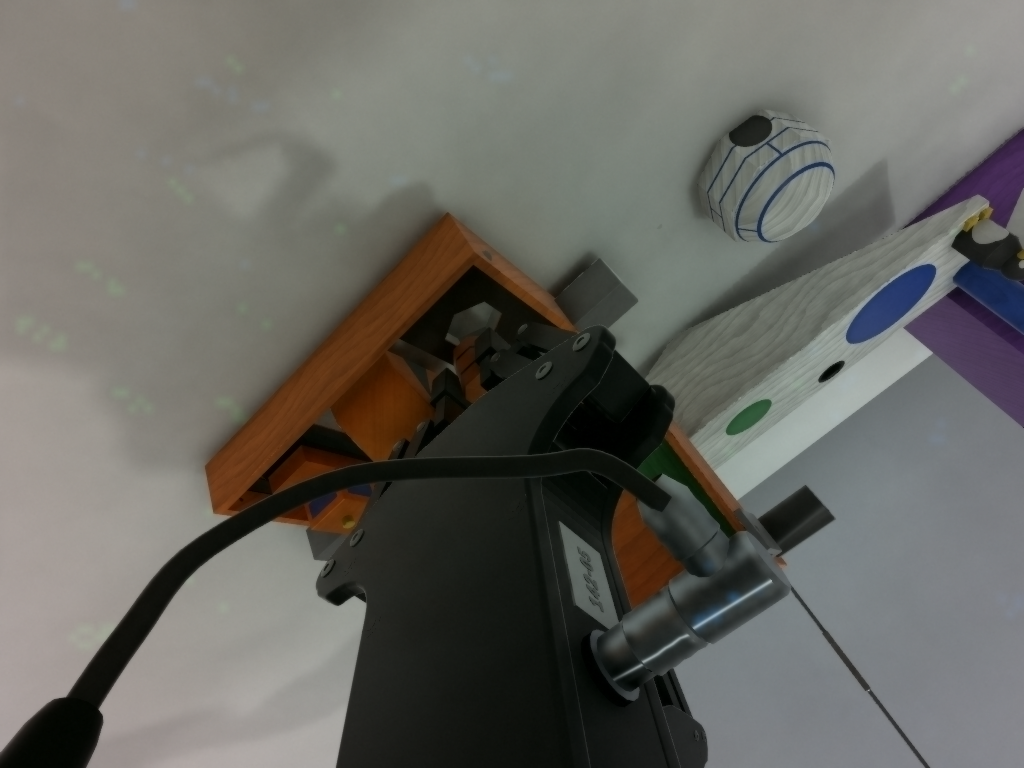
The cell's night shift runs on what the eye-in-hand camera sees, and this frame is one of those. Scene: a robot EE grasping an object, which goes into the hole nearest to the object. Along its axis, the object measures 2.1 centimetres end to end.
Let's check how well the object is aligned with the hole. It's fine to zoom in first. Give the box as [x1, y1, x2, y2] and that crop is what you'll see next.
[420, 280, 550, 410]
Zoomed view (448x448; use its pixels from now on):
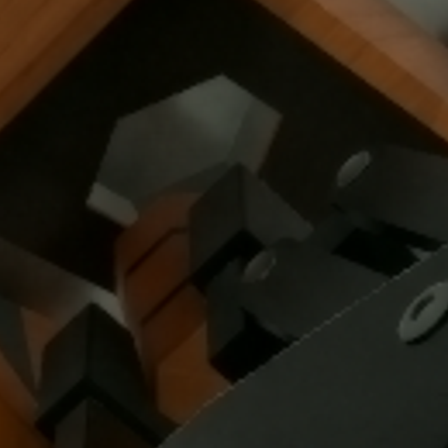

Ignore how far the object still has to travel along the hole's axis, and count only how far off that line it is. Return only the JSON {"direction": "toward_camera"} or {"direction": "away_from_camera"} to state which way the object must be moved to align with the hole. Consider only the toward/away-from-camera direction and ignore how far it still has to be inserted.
{"direction": "toward_camera"}

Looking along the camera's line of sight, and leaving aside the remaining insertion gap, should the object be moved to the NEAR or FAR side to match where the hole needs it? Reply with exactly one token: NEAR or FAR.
NEAR

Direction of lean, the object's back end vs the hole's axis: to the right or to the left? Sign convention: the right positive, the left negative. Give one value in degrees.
-6

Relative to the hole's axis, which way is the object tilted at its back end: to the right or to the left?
Left

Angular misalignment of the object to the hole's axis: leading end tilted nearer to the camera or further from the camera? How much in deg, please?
17° further

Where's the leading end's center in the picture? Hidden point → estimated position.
[191, 255]

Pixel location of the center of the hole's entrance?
[186, 161]

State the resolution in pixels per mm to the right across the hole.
10.6

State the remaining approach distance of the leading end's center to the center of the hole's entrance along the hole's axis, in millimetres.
2 mm

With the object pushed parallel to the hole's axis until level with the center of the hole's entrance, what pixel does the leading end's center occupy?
[181, 238]

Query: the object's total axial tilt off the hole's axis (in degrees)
18
